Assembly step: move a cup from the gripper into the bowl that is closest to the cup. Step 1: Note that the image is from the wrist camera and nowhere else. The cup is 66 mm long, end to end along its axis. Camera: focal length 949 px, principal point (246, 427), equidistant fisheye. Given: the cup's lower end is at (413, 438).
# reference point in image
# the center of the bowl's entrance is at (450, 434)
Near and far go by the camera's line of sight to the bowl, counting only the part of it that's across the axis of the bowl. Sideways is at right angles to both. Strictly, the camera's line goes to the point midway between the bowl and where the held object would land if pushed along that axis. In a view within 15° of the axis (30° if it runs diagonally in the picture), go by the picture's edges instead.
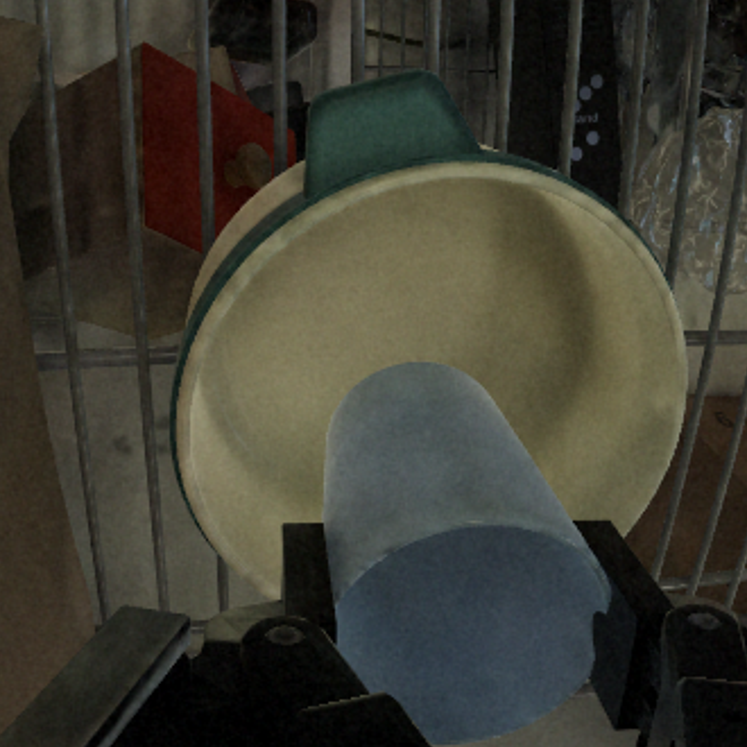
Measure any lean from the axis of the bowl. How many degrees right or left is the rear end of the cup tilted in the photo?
5° left.
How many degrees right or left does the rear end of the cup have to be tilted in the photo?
5° right.
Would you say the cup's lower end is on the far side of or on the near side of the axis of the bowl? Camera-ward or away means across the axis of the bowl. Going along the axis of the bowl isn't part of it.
near side
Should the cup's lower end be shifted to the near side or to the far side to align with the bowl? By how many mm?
far side, 9.4 mm
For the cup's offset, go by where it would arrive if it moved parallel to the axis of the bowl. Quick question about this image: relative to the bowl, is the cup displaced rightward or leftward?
It's displaced leftward.
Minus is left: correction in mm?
7.8 mm
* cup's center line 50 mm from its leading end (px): (452, 581)
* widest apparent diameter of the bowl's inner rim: 507 px
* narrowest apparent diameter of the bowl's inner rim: 432 px
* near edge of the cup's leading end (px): (376, 368)
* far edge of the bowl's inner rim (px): (530, 601)
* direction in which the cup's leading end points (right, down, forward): [0.01, -0.49, 0.87]
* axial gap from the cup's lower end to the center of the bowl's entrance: 8.8 mm
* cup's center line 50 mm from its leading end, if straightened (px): (478, 579)
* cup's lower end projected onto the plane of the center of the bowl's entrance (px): (404, 419)
